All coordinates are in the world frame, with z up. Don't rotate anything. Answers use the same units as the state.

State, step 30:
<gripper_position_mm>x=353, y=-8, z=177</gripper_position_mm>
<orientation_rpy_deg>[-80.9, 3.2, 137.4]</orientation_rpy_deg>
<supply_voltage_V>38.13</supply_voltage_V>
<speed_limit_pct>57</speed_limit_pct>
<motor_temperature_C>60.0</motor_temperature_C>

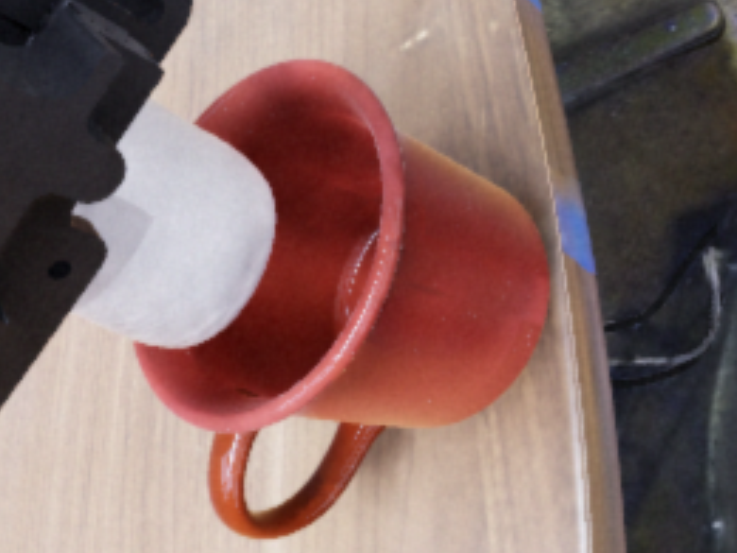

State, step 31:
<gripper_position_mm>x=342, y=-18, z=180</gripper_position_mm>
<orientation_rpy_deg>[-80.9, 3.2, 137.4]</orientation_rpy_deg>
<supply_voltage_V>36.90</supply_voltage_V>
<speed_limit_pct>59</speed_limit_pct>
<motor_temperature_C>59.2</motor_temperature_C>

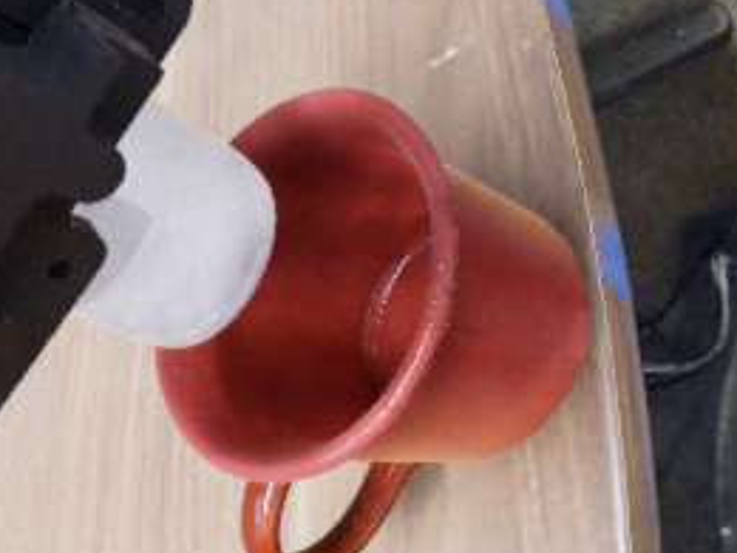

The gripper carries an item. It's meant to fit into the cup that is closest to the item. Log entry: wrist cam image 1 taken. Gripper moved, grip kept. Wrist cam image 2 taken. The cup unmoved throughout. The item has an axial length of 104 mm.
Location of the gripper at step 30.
x=353, y=-8, z=177
